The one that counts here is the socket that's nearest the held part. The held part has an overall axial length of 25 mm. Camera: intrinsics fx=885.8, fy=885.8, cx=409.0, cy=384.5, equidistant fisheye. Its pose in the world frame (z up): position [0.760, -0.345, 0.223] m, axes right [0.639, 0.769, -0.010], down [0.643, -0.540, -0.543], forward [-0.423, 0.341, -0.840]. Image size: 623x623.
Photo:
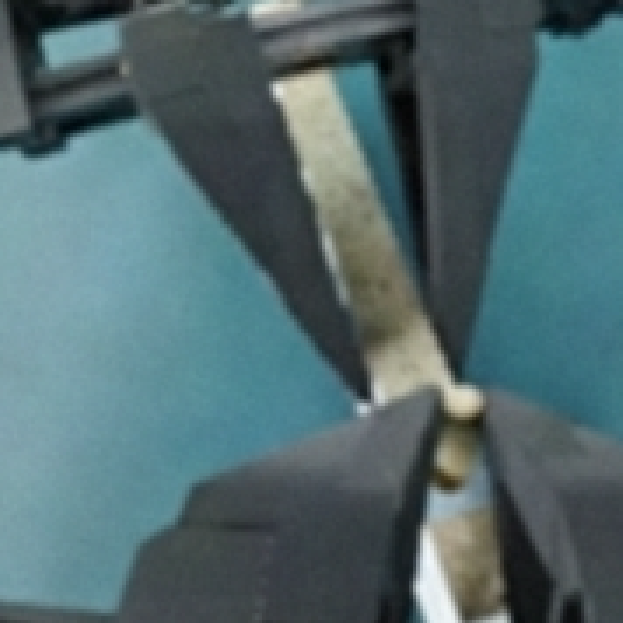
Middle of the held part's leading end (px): [458, 463]
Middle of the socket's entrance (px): [449, 478]
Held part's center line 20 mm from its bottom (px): [463, 414]
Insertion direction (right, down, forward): [0.01, 0.54, 0.84]
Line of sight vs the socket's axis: 27°
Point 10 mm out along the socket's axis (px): [450, 455]
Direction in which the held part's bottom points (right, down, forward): [0.00, 0.53, 0.85]
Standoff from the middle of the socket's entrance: 5.7 mm
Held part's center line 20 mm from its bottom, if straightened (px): [462, 413]
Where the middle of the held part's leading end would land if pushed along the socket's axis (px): [457, 475]
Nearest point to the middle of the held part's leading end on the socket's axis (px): [449, 465]

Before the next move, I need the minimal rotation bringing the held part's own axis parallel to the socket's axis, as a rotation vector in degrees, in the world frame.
[0, -1, 0]

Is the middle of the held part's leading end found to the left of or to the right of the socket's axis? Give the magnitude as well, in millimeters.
Right, 1.8 mm

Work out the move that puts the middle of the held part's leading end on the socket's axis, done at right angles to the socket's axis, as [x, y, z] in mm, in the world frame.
[-0.8, -1.8, 0.0]

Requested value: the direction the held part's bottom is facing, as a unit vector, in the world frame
[-0.01, 0.01, -1.00]
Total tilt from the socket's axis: 1°
